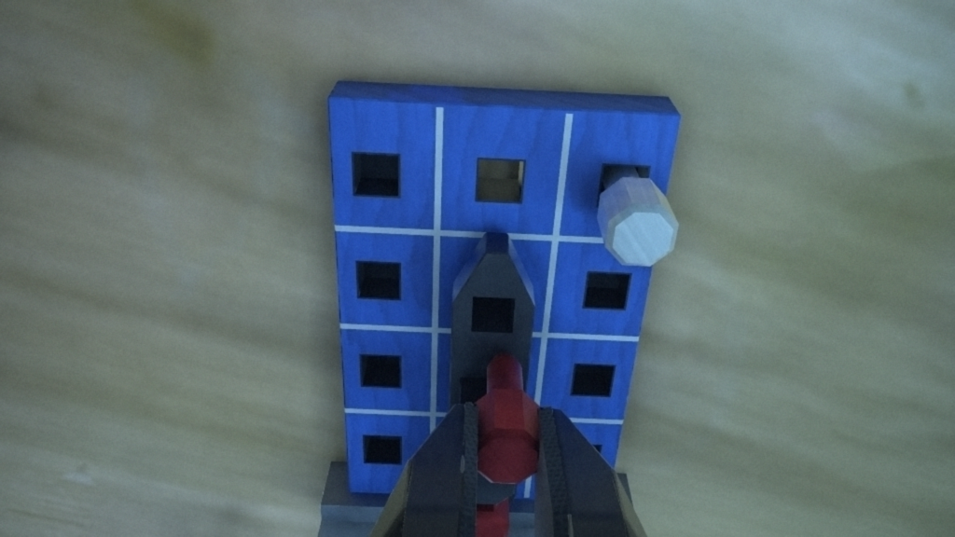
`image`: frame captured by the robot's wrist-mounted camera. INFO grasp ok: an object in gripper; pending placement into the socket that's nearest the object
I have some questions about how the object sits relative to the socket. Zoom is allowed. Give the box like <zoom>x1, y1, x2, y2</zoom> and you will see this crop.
<zoom>370, 230, 630, 490</zoom>
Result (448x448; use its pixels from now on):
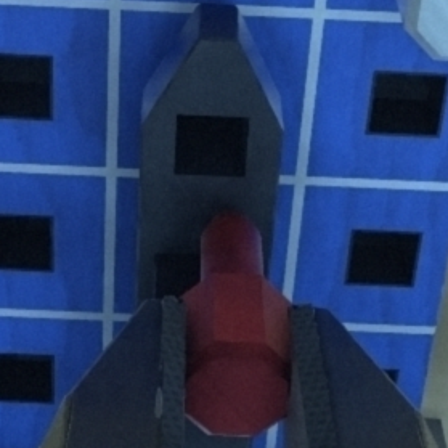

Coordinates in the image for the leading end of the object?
(230, 225)

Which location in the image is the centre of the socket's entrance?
(211, 146)

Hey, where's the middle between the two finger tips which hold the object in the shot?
(236, 316)

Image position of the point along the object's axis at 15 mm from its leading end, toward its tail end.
(233, 313)

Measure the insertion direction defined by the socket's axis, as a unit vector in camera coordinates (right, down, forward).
[0.01, -0.51, 0.86]

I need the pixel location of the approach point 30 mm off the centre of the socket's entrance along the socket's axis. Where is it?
(213, 343)

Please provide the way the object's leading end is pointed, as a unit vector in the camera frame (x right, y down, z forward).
[0.01, -0.46, 0.89]

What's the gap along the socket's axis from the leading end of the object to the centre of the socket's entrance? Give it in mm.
1.5 mm

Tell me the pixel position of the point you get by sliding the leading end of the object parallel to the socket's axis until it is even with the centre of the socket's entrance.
(230, 216)

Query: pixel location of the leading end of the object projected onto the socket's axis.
(211, 154)

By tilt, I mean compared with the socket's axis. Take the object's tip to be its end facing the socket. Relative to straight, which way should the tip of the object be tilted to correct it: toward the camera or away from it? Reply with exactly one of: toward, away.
toward

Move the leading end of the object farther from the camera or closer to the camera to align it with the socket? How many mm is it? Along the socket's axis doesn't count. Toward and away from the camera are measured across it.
9.3 mm closer
